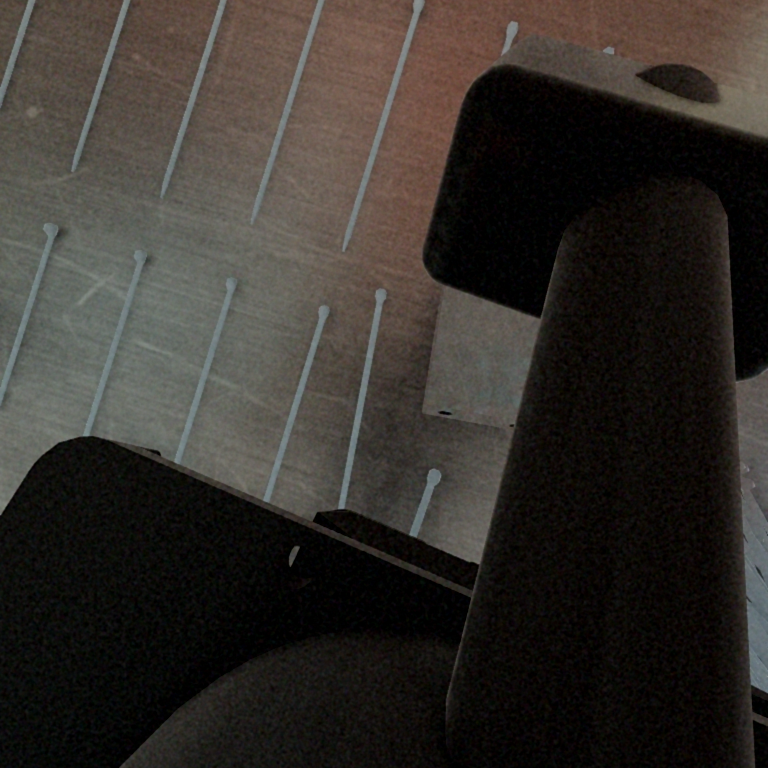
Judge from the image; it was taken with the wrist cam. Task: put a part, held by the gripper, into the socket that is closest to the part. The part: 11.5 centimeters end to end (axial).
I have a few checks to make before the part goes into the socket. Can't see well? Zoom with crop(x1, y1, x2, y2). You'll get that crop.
crop(340, 380, 530, 570)
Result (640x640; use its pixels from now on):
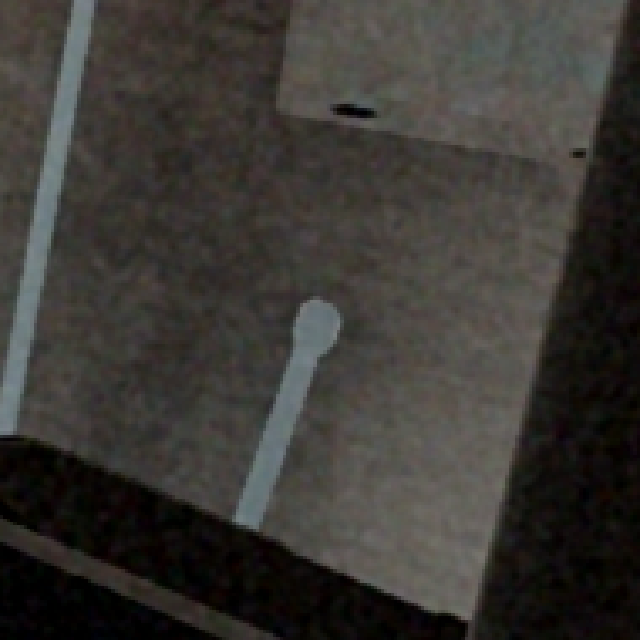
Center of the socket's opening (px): [353, 111]
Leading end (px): [325, 302]
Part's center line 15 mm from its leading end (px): [278, 437]
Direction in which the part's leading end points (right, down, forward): [0.37, -0.87, 0.32]
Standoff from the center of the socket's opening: 20 mm
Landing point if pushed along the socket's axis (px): [350, 124]
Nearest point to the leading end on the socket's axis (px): [327, 296]
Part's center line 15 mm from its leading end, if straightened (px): [305, 446]

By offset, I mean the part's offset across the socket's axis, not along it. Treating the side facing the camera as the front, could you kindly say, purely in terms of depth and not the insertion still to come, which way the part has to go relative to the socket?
Toward the front

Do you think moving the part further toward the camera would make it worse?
No
